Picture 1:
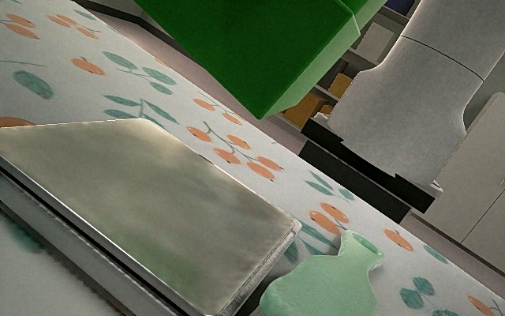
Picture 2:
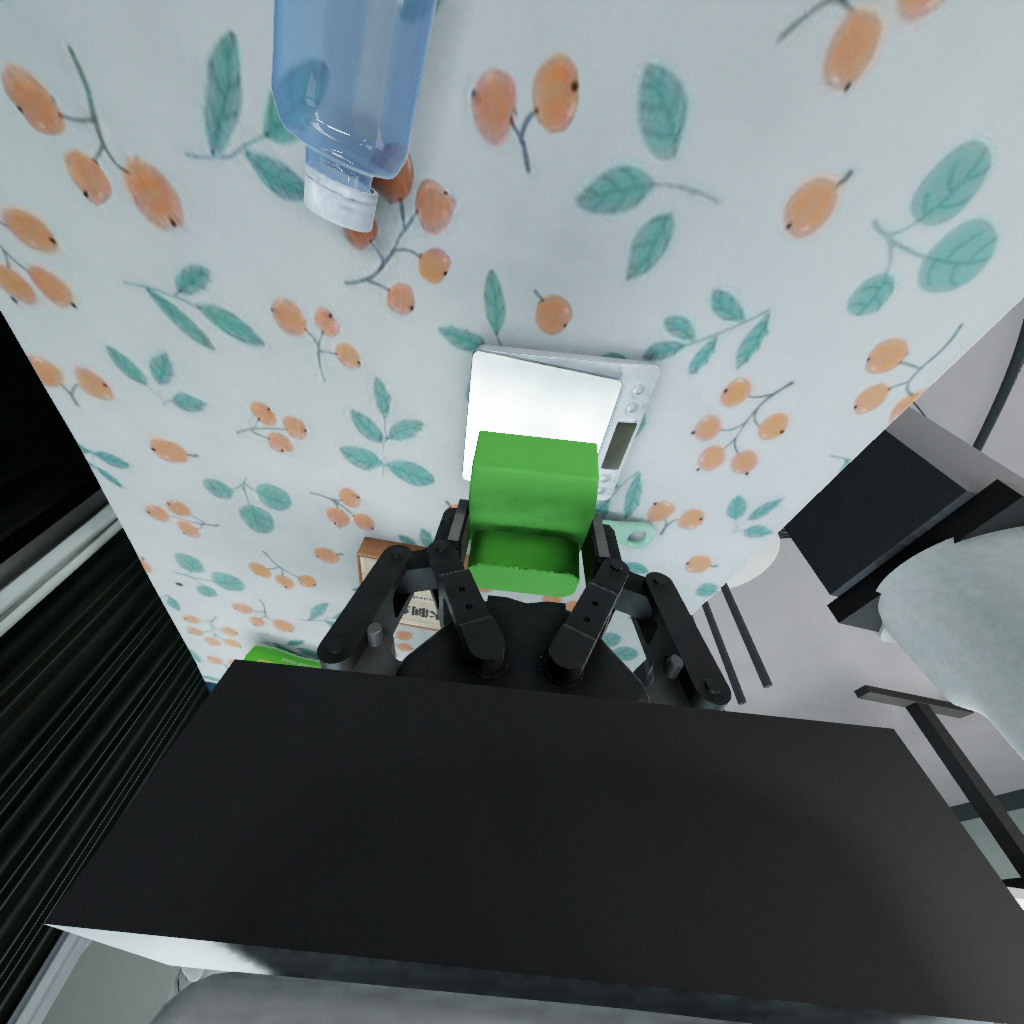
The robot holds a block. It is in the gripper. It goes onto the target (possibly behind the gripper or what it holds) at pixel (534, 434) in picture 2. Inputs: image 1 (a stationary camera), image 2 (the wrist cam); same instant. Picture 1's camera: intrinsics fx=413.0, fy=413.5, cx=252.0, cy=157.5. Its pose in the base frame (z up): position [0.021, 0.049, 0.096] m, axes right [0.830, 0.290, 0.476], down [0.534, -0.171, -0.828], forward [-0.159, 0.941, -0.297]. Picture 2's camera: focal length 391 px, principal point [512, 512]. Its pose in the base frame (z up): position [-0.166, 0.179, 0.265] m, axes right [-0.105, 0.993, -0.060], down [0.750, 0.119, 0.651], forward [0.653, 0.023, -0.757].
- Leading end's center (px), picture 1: [219, 52]
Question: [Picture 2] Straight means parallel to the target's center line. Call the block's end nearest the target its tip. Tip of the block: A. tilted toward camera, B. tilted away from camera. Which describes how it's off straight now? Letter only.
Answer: A
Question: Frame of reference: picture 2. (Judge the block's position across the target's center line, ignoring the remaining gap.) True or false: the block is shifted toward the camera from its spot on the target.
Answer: True
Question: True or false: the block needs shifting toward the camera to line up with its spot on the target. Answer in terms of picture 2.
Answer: False
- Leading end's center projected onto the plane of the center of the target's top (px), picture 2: [533, 428]
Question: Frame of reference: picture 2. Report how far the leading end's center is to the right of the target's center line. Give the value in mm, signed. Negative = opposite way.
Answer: -0.6
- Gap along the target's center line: 57.2 mm
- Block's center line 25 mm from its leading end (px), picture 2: [529, 510]
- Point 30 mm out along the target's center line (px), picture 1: [198, 122]
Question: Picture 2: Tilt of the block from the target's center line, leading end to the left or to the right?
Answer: Right
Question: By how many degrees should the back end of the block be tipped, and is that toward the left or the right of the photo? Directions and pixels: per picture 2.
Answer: 1.8°, toward the right.
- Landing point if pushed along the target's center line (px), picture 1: [156, 179]
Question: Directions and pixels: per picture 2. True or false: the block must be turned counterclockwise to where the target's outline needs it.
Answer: False
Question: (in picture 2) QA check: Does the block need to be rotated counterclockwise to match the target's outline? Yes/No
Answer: No
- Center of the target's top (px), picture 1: [166, 185]
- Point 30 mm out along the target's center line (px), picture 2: [533, 458]
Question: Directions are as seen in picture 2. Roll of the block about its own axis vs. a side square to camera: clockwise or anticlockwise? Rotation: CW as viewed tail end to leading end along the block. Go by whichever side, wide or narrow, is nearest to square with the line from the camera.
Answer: Clockwise
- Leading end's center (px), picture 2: [531, 476]
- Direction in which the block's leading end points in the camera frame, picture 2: [0.09, -0.79, 0.60]
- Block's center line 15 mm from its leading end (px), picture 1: [245, 19]
